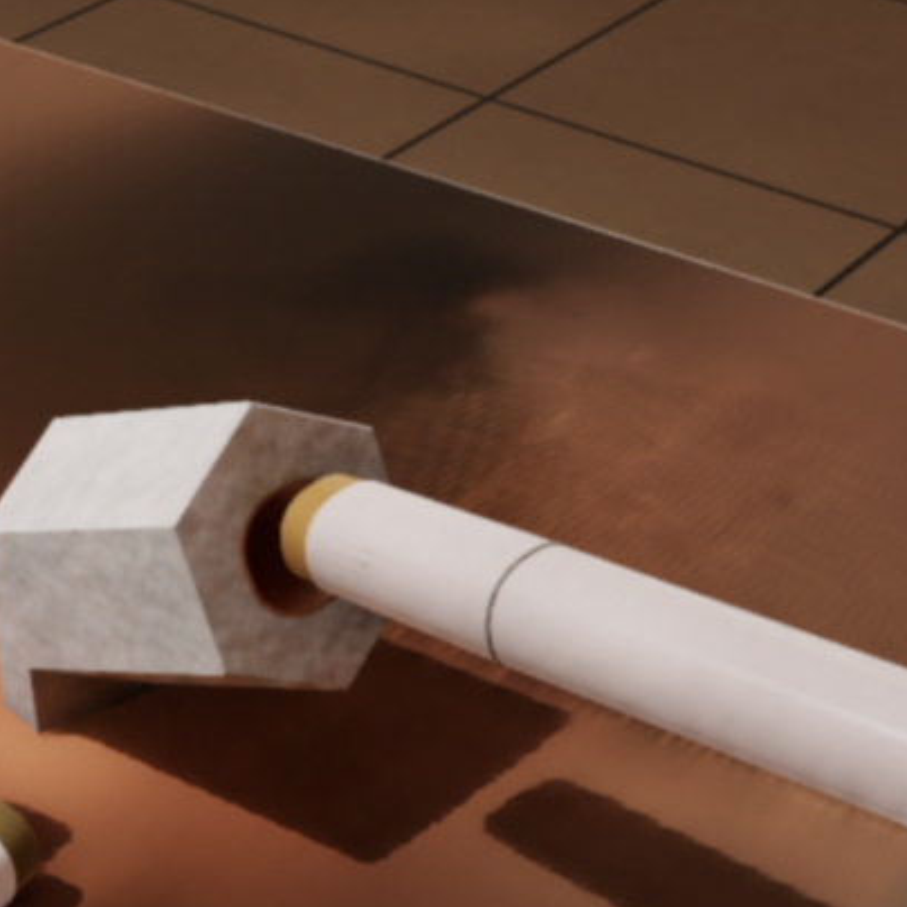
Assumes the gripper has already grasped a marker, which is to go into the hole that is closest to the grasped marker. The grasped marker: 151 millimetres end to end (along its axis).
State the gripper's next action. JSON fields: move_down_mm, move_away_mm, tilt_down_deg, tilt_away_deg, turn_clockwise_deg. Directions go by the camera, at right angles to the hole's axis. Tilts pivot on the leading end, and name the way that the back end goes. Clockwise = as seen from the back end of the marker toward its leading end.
{"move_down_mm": 3.1, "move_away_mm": 1.7, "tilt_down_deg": -17, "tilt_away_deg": -8, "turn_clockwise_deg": 0}
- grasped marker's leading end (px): (318, 523)
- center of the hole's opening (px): (301, 548)
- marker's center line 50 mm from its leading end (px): (624, 639)
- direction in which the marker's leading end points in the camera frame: [-0.77, -0.29, 0.57]
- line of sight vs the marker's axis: 48°
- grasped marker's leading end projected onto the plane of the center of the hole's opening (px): (289, 524)
